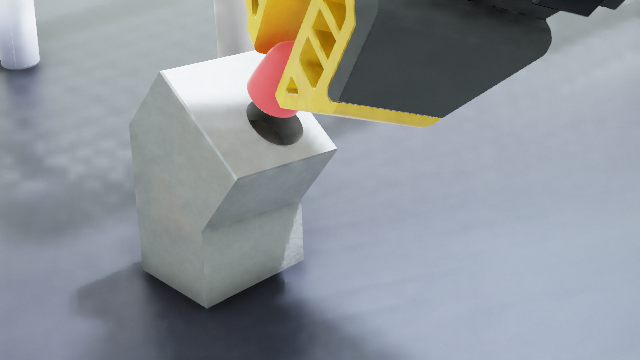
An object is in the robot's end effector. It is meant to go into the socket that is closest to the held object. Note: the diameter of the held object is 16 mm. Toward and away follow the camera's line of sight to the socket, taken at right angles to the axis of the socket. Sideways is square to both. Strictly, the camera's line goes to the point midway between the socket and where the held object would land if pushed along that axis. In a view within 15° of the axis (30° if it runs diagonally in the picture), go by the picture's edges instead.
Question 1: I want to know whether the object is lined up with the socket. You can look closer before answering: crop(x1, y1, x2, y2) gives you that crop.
crop(200, 20, 370, 190)
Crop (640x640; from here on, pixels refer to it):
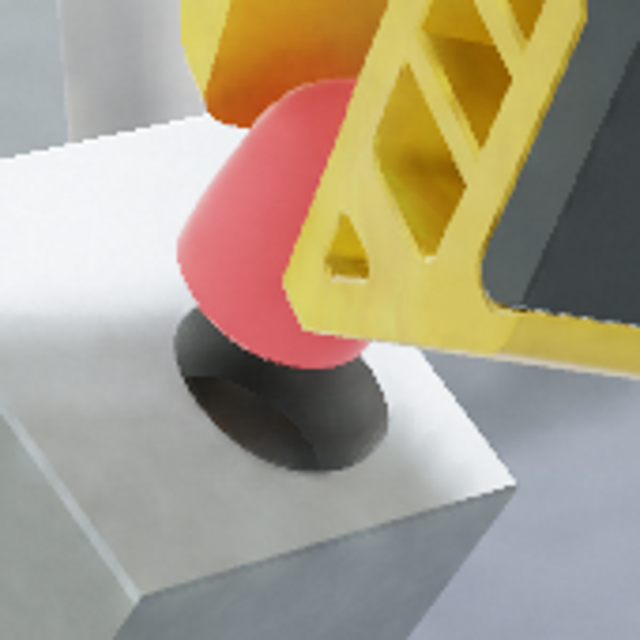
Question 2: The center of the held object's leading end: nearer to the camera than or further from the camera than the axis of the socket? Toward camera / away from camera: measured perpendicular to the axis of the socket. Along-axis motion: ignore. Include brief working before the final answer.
Leading end at (273, 289), socket at (282, 381)
Gap along the axis ≈ 10.9 mm
Pushed straight in, it lands at (211, 383)
Its miss has a component of 41.3 px nearer to the camera
Scale that way ≈ 8.7 px/mm
Offset = 41.3 / 8.7 = 4.7 mm
Answer: nearer
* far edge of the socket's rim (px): (324, 317)
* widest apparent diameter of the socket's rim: 236 px
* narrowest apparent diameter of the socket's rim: 152 px
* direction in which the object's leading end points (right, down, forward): [-0.45, 0.61, 0.65]
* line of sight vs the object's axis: 51°
